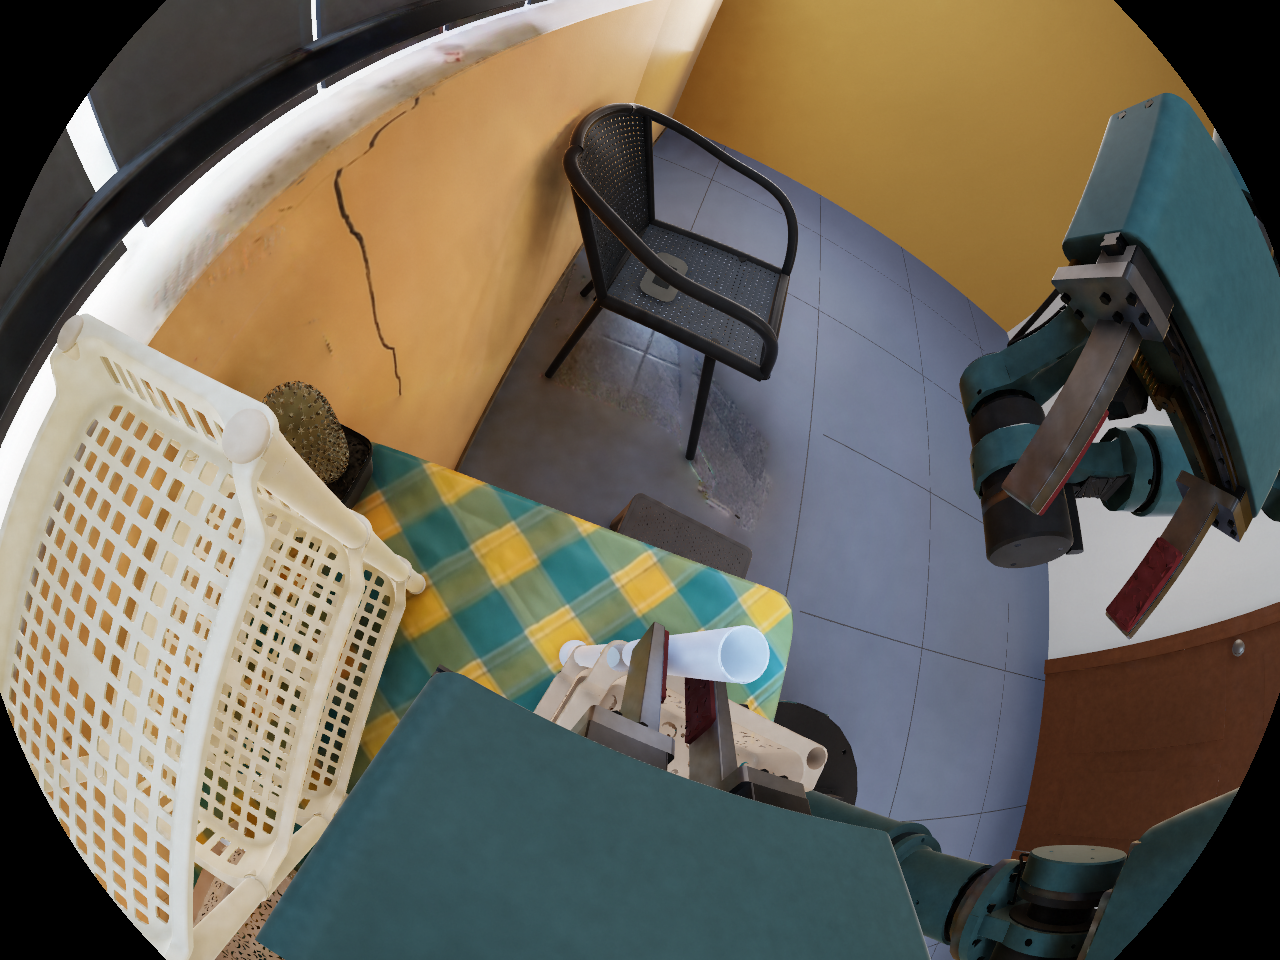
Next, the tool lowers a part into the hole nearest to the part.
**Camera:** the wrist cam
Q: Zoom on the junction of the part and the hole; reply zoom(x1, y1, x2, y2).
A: zoom(580, 590, 680, 690)
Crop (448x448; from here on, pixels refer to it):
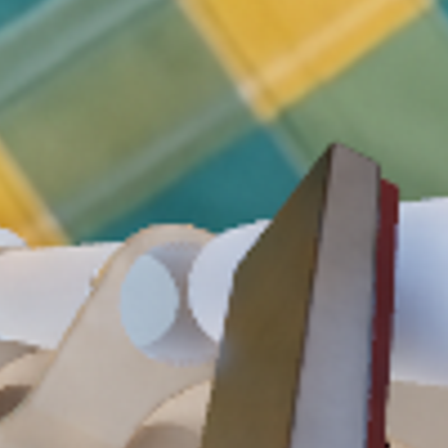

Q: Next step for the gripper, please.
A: Shift the part 4.8 mm left and 2.1 mm toward the bottom of the picture. Then slide it straight in.
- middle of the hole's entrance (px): (182, 304)
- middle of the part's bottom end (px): (248, 288)
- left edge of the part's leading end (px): (187, 288)
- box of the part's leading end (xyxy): [187, 227, 308, 350]
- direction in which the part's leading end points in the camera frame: [-0.28, 0.34, 0.90]

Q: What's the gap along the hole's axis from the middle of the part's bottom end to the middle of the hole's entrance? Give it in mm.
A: Unclear from nearly end-on: probably 2 to 30 mm. A side view would settle it.
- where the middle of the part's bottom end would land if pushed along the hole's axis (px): (219, 288)
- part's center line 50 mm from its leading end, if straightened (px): (386, 291)
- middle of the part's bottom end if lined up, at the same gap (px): (210, 305)
